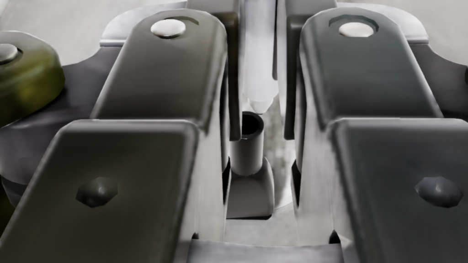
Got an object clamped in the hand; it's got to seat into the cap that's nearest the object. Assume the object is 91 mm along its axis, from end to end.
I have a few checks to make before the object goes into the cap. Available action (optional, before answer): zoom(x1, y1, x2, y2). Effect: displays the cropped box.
zoom(200, 30, 330, 160)
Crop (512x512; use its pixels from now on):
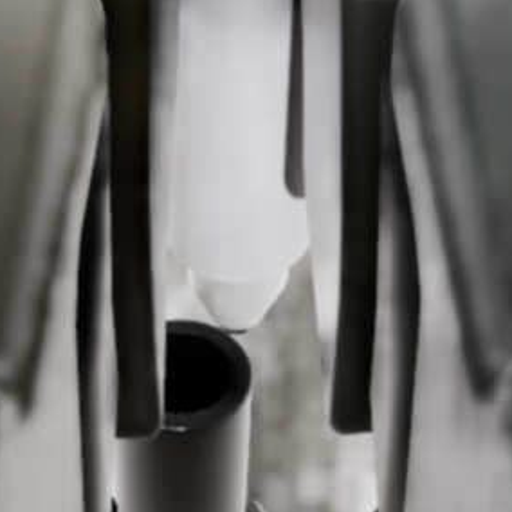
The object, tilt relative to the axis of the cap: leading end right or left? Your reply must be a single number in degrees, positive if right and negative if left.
1
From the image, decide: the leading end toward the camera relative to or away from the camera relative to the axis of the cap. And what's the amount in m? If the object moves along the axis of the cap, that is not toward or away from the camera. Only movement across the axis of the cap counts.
Away, 0.0030 m
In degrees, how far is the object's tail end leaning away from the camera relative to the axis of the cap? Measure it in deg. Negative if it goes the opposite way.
-12
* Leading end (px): [236, 332]
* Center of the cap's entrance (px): [180, 372]
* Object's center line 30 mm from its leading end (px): [240, 91]
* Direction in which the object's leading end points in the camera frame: [0.03, 0.44, 0.90]
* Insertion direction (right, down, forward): [0.01, 0.62, 0.78]
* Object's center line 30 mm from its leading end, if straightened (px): [250, 9]
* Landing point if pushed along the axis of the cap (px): [236, 341]
